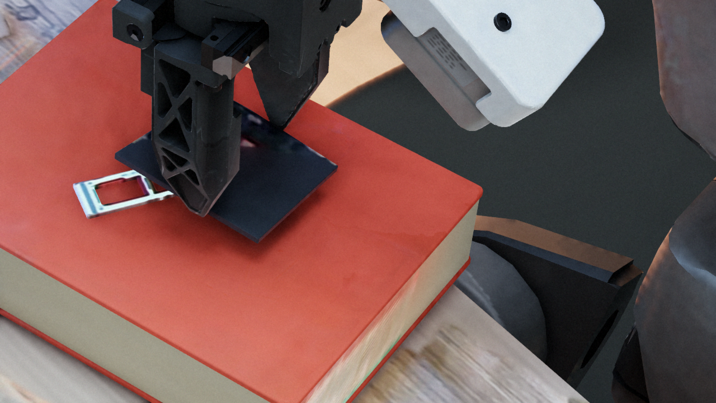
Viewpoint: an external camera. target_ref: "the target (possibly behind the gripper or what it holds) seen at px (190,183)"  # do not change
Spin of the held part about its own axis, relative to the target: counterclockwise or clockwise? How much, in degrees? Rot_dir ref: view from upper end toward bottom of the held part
1° clockwise

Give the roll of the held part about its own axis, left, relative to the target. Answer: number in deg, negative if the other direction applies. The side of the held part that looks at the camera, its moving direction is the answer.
+1

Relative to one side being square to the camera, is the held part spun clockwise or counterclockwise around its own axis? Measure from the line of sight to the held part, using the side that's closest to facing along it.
Clockwise

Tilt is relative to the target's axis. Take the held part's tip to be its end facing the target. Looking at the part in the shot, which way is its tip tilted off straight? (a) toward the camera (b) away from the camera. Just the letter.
b

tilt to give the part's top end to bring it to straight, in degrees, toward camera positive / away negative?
-4°

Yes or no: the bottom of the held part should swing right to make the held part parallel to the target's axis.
Yes

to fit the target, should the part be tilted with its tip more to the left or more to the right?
right

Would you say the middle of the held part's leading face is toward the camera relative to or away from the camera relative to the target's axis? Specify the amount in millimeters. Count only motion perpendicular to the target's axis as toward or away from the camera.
4.4 mm toward

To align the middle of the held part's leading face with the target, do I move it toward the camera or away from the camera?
Away

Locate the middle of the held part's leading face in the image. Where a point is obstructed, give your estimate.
(226, 164)

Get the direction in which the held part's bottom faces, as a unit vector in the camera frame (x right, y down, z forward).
[-0.17, 0.62, 0.77]

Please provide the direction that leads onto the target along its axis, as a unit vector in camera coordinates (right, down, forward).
[-0.08, 0.67, 0.74]

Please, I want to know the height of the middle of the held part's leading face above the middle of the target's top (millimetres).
14.9

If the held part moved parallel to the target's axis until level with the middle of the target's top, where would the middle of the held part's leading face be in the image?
(225, 194)
